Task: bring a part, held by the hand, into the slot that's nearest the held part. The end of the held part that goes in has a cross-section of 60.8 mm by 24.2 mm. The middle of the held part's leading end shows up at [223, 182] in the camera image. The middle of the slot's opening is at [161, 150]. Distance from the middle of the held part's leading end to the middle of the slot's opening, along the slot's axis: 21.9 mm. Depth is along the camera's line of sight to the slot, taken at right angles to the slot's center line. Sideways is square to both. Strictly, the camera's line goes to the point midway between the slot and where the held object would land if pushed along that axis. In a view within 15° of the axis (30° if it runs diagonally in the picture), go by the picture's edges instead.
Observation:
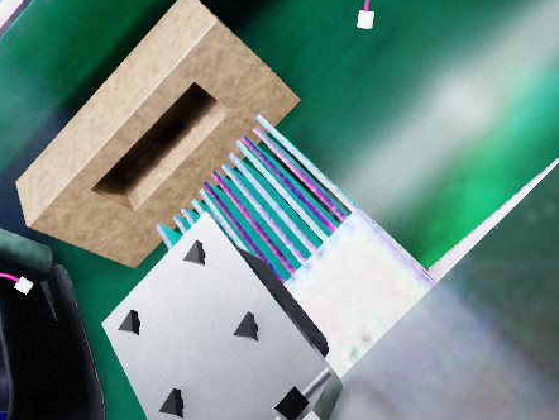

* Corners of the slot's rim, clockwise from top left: [192, 80], [231, 111], [134, 211], [90, 190]
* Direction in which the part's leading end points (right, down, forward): [-0.47, -0.56, 0.68]
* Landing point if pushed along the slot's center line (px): [202, 151]
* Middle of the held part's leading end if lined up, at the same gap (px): [179, 181]
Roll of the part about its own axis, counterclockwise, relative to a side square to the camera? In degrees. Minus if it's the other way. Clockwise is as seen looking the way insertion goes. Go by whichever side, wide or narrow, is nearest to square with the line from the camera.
12
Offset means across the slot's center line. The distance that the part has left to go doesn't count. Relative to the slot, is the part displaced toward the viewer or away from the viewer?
Away from the viewer
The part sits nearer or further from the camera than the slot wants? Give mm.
Further, 12.9 mm.
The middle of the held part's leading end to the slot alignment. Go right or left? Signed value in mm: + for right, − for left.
-14.5
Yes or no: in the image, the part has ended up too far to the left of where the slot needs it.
No
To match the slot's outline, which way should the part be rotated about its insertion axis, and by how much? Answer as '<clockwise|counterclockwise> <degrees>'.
counterclockwise 2
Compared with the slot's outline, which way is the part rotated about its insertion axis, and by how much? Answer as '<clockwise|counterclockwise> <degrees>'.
clockwise 2
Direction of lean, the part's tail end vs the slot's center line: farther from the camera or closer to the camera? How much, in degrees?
1° closer
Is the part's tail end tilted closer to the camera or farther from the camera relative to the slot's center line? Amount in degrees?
1° closer
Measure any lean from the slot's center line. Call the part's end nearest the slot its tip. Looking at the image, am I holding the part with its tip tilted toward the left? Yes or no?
Yes
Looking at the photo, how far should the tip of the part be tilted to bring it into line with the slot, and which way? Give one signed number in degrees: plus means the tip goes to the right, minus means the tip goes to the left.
4°
